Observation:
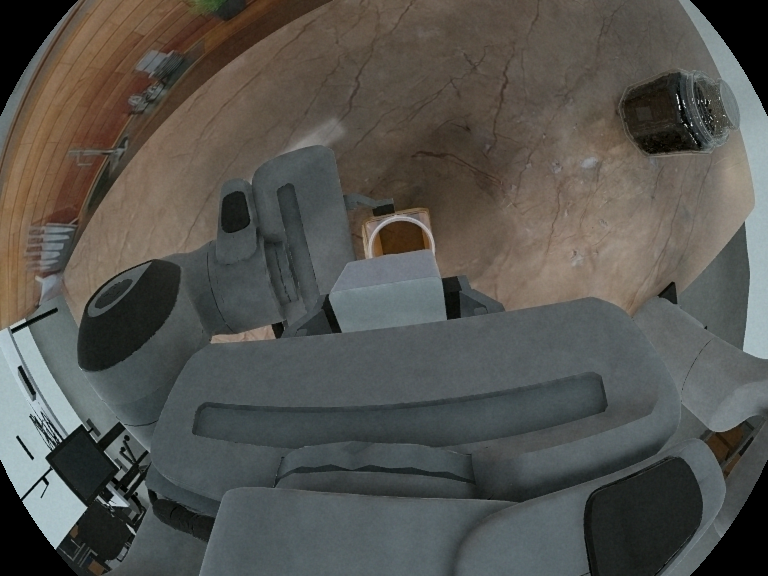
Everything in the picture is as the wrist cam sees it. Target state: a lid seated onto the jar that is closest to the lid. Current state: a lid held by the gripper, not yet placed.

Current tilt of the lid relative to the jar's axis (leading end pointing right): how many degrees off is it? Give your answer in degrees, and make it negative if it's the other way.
+2
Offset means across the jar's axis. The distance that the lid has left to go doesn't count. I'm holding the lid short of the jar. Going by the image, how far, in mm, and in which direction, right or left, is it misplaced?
3.5 mm, left
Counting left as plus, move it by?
-3.5 mm
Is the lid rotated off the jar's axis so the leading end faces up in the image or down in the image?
Up
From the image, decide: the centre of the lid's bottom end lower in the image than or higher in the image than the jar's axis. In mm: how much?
Lower, 19.0 mm
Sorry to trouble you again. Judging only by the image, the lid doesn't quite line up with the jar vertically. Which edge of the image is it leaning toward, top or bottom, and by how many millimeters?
Bottom, 19.0 mm
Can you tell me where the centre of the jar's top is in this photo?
[401, 251]
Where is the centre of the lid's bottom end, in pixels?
[396, 292]
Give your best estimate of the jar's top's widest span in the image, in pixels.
66 px
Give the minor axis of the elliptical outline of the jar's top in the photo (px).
64 px
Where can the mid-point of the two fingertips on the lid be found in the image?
[393, 293]
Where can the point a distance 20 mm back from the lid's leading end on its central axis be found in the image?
[394, 312]
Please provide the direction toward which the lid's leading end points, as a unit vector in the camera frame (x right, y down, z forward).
[0.08, -0.53, 0.84]
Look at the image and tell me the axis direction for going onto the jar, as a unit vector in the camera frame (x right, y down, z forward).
[0.05, -0.28, 0.96]
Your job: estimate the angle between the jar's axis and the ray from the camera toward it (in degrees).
9°
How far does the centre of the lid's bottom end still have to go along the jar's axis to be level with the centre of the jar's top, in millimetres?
Unclear from nearly end-on: about 32 to 54 mm. A look from the side would settle it.
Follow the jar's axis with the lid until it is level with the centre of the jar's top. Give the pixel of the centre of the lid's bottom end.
[396, 276]
